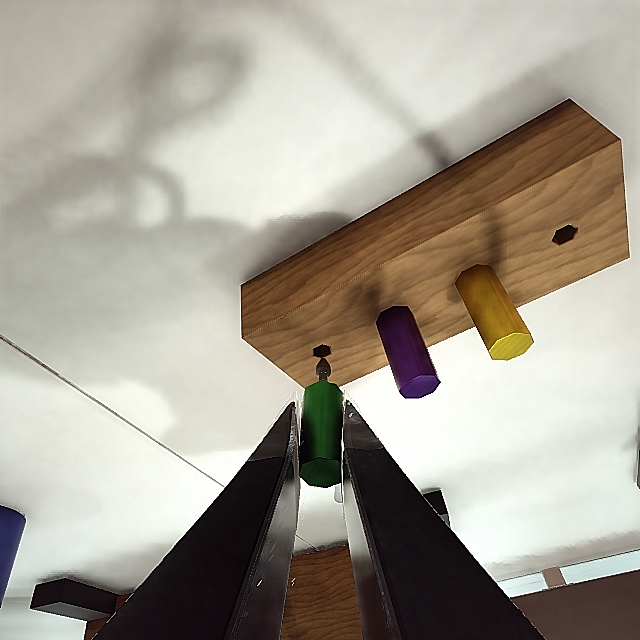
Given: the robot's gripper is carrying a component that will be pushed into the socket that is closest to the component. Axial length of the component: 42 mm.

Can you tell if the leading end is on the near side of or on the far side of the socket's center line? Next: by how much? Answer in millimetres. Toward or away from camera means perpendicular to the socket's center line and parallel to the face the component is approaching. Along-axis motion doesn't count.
Near side, 3.9 mm
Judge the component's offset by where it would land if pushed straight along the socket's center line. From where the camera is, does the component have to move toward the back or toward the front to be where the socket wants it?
back
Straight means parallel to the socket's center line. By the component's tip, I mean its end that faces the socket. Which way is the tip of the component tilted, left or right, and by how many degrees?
Right, 6.4 degrees
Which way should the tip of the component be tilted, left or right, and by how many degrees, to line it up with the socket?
Left, 6.4 degrees
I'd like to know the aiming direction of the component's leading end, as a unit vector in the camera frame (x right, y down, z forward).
[0.01, -0.56, 0.83]
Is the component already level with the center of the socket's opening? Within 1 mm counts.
No
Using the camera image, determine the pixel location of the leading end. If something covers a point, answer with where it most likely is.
[323, 359]
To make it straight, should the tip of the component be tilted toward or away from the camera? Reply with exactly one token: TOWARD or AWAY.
TOWARD
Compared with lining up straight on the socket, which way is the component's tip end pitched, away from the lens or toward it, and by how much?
Away from the lens, 14.0°
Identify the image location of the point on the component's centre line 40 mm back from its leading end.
[322, 466]
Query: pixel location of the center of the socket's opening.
[322, 351]
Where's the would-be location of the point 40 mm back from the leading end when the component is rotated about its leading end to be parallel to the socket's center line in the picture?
[344, 485]
